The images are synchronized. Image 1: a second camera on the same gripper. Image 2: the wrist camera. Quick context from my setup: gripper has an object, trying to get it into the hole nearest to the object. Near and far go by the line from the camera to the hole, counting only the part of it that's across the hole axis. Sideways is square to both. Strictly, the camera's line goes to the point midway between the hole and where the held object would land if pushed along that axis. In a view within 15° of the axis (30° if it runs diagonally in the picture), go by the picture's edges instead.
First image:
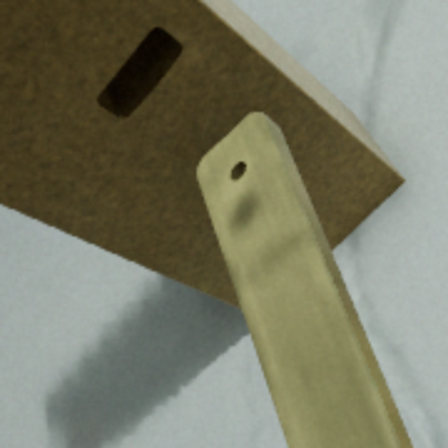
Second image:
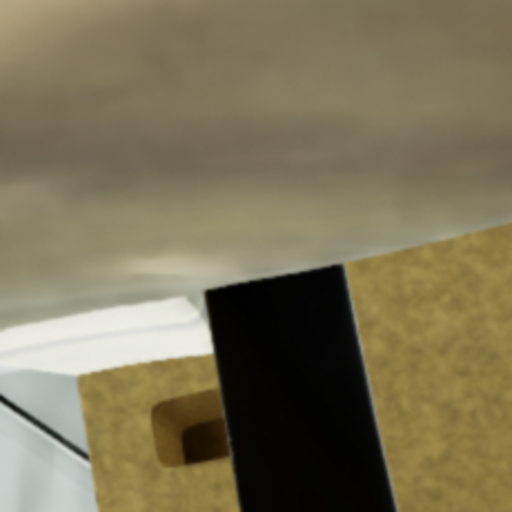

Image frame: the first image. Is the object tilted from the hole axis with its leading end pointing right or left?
Right
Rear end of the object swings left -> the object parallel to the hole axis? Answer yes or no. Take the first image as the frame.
No
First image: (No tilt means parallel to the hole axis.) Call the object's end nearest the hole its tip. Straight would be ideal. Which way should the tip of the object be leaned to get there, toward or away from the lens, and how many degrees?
Toward the lens, 5.7°
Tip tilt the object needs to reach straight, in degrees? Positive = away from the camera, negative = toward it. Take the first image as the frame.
-5.7°
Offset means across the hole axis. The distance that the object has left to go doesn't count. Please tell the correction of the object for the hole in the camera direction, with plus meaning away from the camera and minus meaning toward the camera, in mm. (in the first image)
-7.7 mm
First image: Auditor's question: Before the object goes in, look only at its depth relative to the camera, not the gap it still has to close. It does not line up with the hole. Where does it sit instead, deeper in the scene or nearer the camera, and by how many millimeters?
Deeper in the scene, 7.7 mm
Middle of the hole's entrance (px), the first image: (140, 75)
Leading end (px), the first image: (235, 142)
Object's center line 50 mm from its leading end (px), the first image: (291, 290)
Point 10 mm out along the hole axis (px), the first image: (154, 98)
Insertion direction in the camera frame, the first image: [-0.42, -0.78, 0.47]
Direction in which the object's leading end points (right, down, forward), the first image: [-0.26, -0.81, 0.53]
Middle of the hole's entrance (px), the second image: (230, 421)
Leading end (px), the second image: (139, 335)
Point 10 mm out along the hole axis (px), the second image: (222, 413)
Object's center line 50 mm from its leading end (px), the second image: (124, 321)
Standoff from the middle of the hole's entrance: 29.8 mm
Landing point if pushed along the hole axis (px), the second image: (169, 363)
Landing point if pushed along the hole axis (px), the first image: (190, 72)
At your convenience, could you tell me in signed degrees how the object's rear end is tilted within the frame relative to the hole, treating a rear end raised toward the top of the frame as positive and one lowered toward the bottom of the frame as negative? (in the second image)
-6.9°
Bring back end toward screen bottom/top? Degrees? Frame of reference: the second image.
Toward screen top, 6.9°
